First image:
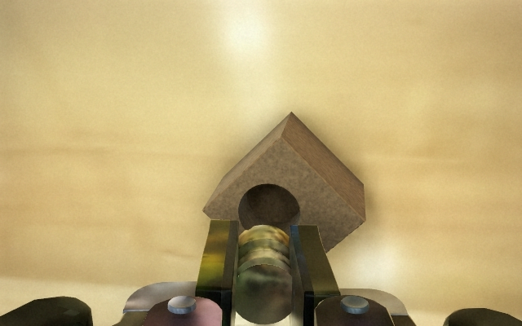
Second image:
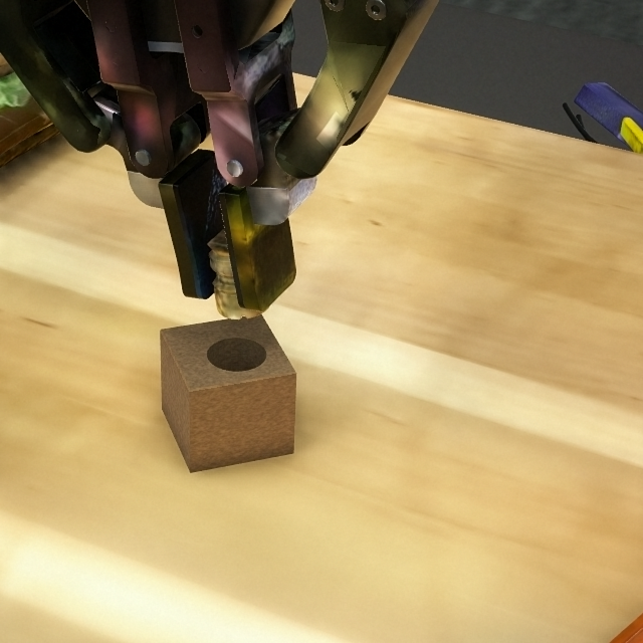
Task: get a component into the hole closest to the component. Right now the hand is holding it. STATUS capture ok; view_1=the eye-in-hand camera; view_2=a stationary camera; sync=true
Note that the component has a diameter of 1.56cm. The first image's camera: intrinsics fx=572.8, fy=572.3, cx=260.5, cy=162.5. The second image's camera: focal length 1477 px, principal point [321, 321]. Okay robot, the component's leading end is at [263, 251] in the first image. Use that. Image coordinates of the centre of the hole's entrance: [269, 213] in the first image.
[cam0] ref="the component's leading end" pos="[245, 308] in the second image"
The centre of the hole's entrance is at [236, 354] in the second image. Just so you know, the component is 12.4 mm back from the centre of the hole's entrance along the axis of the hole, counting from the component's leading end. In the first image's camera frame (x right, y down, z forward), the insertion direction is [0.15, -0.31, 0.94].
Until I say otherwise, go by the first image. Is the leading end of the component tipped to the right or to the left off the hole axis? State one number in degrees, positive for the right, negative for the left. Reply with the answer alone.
-8.3

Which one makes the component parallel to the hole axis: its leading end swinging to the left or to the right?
right

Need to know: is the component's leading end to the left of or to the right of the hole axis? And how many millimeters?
right, 1.7 mm

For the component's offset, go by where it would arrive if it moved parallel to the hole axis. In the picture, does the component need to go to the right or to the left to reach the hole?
It needs to go to the left.

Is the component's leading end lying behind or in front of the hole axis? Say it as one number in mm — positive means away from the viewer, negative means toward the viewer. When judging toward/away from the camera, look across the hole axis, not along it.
4.8

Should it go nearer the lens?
Yes
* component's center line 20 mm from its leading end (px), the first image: [265, 291]
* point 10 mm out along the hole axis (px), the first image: [263, 228]
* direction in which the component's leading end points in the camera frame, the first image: [-0.01, -0.28, 0.96]
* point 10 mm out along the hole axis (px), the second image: [237, 324]
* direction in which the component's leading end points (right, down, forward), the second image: [0.12, 0.86, 0.50]
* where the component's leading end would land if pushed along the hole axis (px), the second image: [244, 345]
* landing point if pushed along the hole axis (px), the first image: [269, 230]

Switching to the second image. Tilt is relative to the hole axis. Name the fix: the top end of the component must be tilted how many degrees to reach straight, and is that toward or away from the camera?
2.8 degrees toward the camera

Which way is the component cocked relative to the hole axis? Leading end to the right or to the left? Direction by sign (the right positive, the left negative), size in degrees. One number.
9.0
